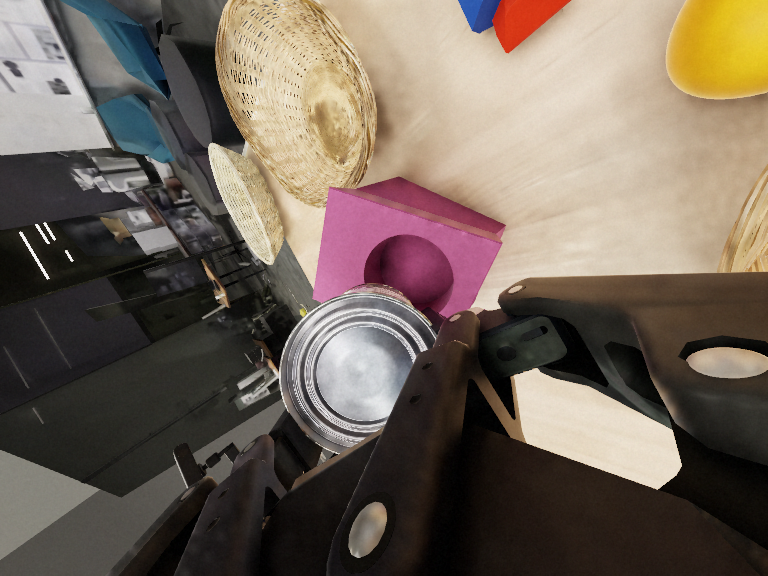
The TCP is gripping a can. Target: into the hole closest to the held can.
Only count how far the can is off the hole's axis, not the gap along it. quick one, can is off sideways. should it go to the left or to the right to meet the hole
to the right
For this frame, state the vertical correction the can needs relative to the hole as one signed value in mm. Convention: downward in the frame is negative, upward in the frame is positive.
+28.7 mm
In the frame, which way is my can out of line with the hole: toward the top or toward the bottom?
bottom
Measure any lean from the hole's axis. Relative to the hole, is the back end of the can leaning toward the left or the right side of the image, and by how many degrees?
Toward the right side, 18.6 degrees
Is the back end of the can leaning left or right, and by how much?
Right, 18.6°
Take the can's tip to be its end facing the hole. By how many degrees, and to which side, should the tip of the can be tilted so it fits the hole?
18.6° to the right
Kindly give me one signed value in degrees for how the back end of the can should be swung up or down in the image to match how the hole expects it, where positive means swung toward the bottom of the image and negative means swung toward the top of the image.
+16.6°
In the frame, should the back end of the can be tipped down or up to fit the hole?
down
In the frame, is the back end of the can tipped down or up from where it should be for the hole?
up
